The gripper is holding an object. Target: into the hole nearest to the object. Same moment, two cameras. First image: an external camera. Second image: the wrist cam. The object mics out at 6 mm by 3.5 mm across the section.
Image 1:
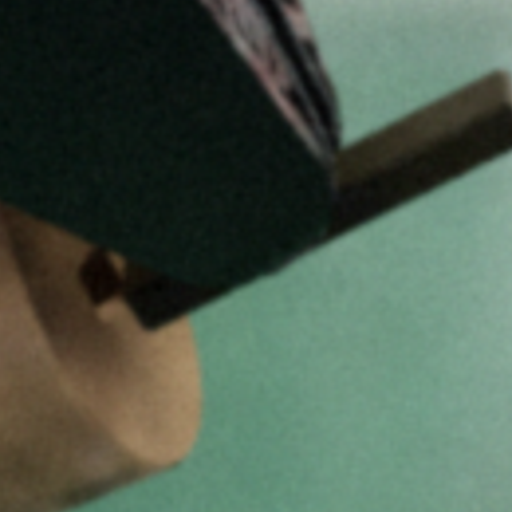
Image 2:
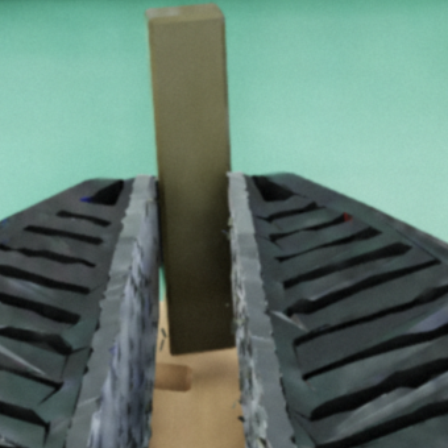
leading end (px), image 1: [133, 297]
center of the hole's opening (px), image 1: [102, 282]
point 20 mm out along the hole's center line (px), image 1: [355, 175]
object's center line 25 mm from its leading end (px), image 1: [455, 134]
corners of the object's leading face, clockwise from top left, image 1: [120, 257], [145, 296], [146, 337], [120, 298]
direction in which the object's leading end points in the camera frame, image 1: [-0.89, 0.45, 0.07]
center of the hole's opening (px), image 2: [152, 375]
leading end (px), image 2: [202, 344]
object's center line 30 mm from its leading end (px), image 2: [183, 10]
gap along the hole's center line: 3.1 mm
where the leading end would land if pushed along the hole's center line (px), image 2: [198, 375]
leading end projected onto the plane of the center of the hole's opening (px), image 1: [94, 313]
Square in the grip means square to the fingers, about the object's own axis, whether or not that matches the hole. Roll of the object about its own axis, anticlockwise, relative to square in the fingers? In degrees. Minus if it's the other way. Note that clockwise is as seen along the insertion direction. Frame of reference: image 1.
10
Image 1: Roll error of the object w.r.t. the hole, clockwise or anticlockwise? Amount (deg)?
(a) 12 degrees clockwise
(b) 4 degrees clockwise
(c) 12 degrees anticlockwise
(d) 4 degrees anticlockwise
c
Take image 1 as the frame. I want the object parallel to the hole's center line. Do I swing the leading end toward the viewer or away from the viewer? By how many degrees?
away, 8 degrees
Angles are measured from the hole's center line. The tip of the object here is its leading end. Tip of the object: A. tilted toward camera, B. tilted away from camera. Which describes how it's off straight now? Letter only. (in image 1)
A
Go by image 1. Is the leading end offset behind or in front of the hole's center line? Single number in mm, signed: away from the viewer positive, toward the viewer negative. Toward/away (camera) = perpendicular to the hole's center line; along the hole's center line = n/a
-3.7
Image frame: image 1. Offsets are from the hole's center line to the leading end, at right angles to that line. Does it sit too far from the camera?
No.
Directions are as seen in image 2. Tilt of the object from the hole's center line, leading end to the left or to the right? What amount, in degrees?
right, 9 degrees
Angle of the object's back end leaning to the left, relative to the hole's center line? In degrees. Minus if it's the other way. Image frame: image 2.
9
